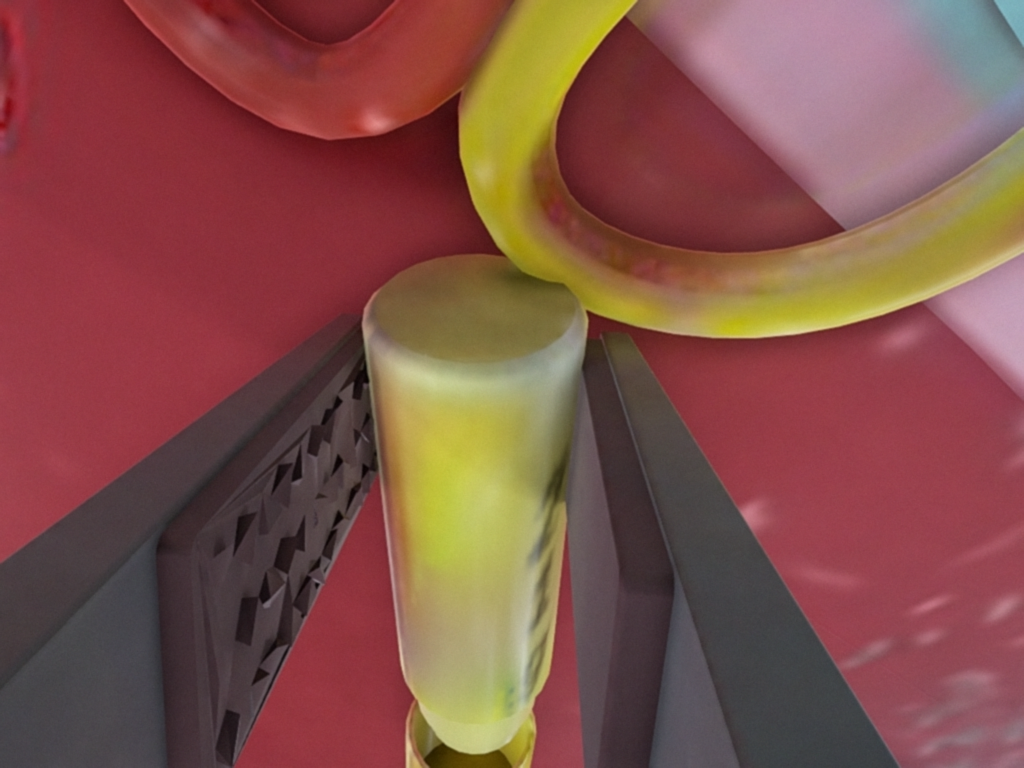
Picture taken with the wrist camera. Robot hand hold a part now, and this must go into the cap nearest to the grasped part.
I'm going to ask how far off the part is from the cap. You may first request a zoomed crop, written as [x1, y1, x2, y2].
[260, 278, 750, 768]
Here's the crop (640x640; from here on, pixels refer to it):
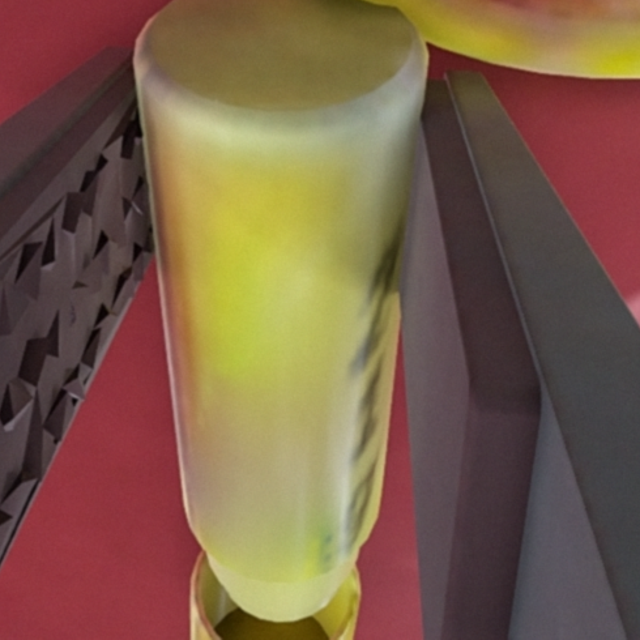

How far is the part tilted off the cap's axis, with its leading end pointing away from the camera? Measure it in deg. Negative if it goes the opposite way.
1

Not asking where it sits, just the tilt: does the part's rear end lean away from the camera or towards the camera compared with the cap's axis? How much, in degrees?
Towards, 1 degree

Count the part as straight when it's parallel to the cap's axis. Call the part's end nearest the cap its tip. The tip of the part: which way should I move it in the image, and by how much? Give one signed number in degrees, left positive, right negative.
3°

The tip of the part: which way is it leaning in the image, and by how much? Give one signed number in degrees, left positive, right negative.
-3°

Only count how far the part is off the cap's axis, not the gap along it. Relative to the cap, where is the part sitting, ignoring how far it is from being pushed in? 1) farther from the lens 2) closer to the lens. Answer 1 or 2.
2

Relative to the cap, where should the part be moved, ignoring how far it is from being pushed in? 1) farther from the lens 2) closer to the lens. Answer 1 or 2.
1
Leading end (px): (283, 557)
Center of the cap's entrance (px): (276, 585)
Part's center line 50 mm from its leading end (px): (282, 302)
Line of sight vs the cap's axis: 29 degrees
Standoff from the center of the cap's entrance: 11.3 mm
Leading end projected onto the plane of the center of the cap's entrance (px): (278, 600)
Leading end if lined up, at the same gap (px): (280, 542)
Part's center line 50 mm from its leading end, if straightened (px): (309, 295)
